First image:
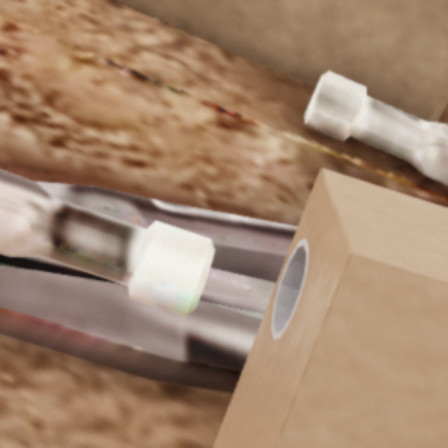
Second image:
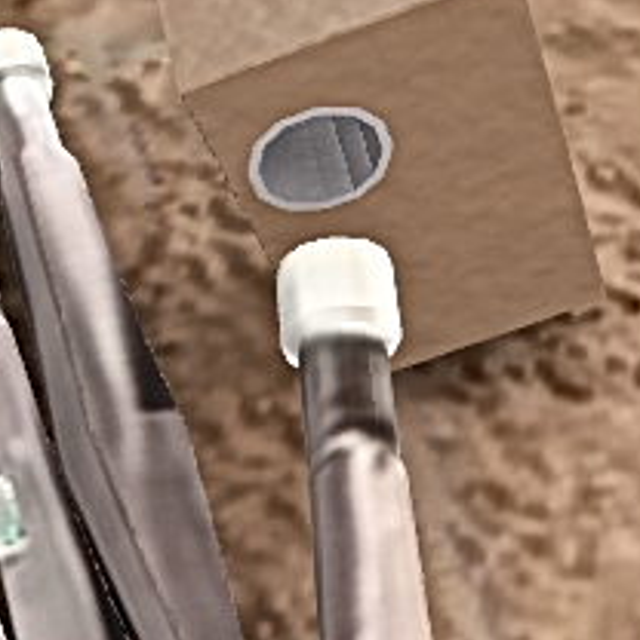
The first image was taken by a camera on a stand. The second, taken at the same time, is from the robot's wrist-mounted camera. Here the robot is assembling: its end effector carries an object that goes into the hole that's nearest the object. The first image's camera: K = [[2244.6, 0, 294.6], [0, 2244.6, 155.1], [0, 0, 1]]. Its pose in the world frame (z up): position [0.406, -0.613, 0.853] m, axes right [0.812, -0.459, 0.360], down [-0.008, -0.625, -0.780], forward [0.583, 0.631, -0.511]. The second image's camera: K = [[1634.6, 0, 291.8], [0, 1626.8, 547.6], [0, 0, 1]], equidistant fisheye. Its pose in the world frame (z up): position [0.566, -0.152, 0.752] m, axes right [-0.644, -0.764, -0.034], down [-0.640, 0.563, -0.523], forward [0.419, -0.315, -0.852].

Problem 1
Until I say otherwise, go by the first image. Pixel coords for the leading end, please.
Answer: (204, 279)
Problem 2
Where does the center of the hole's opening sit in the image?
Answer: (289, 289)
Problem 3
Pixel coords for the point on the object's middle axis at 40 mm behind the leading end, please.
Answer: (49, 228)
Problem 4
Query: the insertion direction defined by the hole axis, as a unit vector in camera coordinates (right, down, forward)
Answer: [0.93, 0.30, 0.20]
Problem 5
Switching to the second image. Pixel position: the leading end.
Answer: (333, 266)
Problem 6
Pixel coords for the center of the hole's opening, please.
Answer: (320, 159)
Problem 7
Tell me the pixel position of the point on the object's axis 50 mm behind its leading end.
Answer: (359, 515)
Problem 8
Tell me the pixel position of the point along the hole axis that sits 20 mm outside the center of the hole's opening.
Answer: (344, 239)
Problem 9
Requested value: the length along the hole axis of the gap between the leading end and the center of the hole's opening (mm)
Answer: 20.0 mm
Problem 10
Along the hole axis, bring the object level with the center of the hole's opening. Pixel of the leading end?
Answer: (310, 185)
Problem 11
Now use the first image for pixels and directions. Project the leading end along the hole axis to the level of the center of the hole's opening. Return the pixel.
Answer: (280, 303)
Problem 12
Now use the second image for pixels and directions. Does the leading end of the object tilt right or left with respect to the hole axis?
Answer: Right
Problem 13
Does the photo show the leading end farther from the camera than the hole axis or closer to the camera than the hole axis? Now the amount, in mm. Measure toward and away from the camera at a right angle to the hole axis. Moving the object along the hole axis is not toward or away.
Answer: Farther, 5.8 mm
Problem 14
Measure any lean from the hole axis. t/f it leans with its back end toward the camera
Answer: false
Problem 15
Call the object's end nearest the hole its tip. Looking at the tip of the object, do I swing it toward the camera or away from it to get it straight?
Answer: Away
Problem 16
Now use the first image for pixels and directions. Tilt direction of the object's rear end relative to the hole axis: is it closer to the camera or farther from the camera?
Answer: Farther
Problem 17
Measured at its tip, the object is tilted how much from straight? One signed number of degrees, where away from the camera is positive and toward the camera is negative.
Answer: -8°
